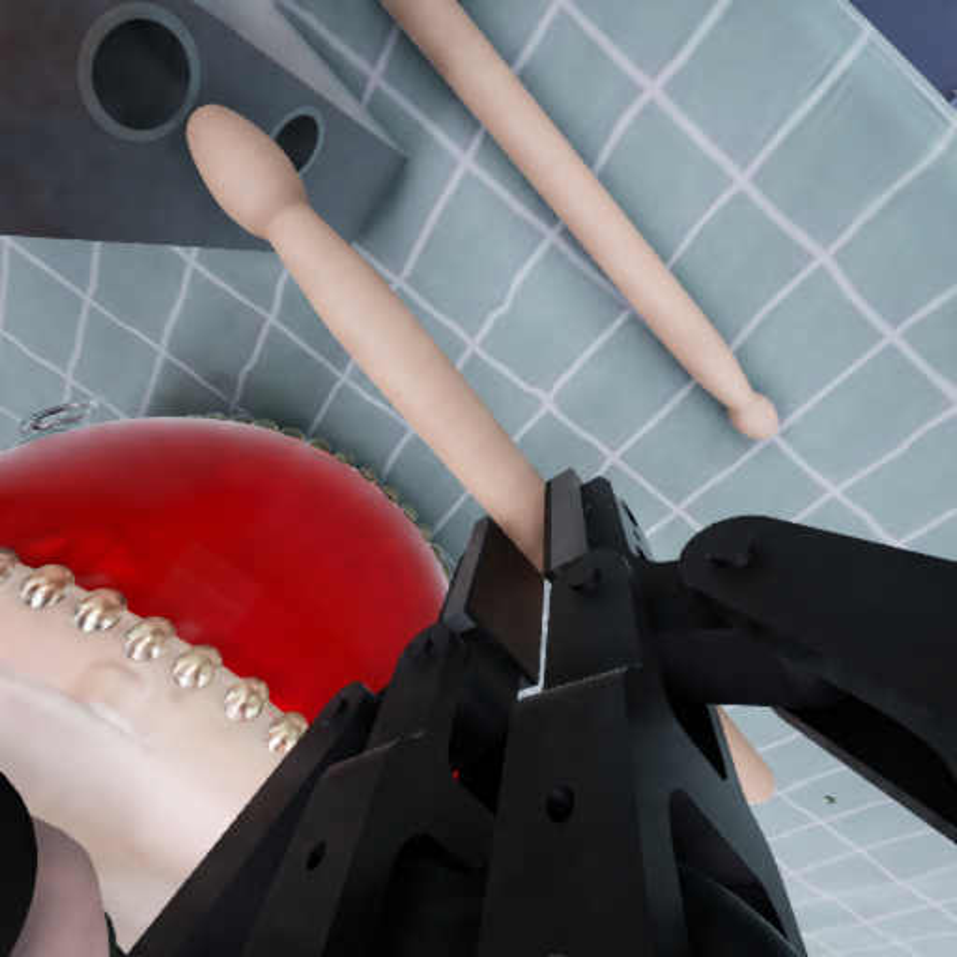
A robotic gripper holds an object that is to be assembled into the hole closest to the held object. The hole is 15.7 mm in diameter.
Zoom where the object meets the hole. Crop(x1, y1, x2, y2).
crop(0, 0, 470, 470)
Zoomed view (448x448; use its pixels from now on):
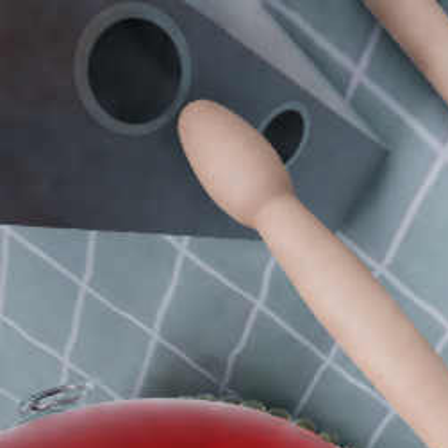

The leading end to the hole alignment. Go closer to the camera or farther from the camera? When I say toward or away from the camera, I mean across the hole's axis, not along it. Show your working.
Leading end at (191, 111), hole at (138, 75)
Gap along the axis ≈ 5.8 mm
Pushed straight in, it lands at (162, 81)
Its miss has a component of 22.5 px farther from the camera
Scale that way ≈ 5.97 px/mm
Offset = 22.5 / 5.97 = 3.8 mm
Answer: closer

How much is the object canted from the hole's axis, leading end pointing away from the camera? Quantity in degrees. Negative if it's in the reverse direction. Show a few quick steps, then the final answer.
If it were straight, the object would be seen about 55° from end-on
It's seen about 63° from end-on
Its tail end leans 63 - 55 = 8° farther from the camera, so its leading end points closer to the camera
Answer: -8

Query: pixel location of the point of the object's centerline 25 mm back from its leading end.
(300, 242)

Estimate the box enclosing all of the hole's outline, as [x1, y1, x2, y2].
[87, 18, 181, 124]

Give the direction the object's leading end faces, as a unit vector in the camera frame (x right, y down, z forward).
[-0.61, -0.71, -0.34]

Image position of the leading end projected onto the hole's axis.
(169, 107)

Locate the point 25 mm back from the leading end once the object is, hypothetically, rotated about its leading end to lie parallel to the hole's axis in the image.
(304, 228)
